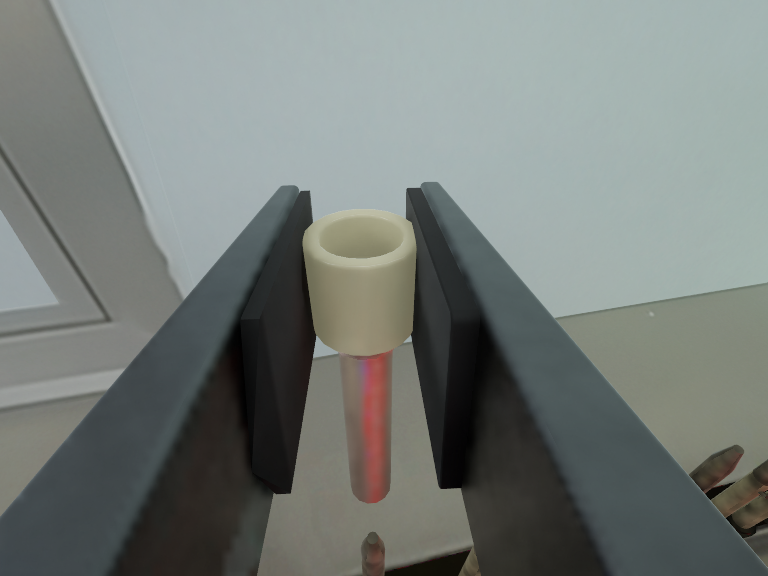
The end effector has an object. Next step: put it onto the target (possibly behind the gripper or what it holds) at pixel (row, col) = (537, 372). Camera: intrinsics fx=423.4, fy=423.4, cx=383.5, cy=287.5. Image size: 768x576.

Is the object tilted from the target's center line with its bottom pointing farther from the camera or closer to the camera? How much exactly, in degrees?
6° closer

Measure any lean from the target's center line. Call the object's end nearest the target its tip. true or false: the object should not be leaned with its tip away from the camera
false

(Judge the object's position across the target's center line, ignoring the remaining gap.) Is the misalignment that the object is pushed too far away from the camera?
Yes

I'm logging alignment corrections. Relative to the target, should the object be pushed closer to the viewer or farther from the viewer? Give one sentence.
It should be pushed closer to the viewer.
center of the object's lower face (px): [370, 483]
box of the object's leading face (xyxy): [350, 465, 390, 503]
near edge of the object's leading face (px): [371, 503]
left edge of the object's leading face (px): [350, 484]
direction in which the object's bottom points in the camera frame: [0.00, 0.80, 0.60]
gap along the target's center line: 33.8 mm
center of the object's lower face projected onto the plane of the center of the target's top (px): [371, 523]
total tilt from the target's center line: 6°
